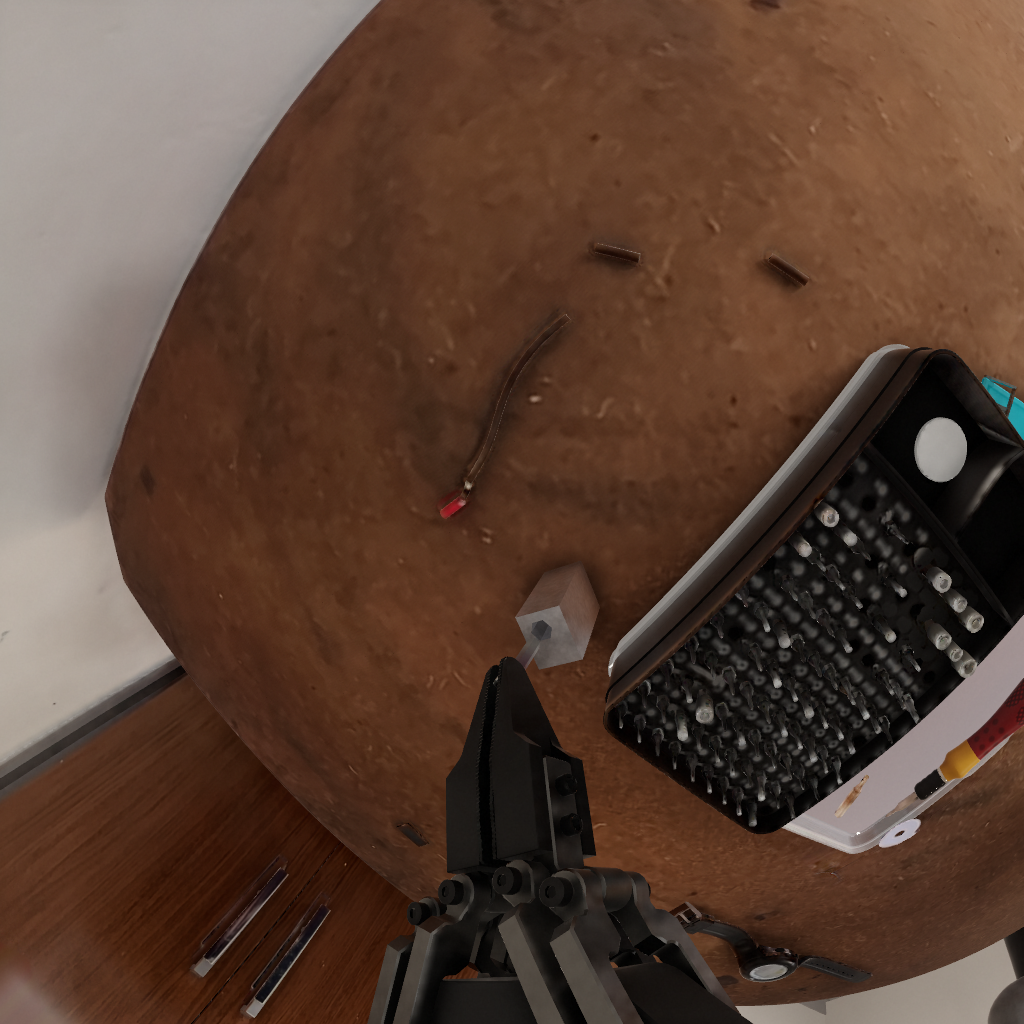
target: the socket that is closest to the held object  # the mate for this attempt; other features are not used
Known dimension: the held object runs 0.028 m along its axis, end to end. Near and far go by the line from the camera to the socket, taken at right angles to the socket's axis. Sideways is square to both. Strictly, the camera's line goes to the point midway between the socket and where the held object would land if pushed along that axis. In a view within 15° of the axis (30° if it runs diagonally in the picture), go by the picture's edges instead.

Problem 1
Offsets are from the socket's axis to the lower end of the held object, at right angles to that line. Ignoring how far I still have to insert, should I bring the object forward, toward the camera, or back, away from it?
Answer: I should bring it forward.
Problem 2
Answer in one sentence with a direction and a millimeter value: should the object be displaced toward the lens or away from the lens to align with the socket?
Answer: It should be displaced 4.1 mm toward the lens.
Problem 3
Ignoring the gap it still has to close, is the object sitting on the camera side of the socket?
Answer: No
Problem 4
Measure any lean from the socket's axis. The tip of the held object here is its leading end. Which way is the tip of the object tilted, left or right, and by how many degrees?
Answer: Right, 3 degrees
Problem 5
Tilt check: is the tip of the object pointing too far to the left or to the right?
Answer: right
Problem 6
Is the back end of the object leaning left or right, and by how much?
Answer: Left, 3°
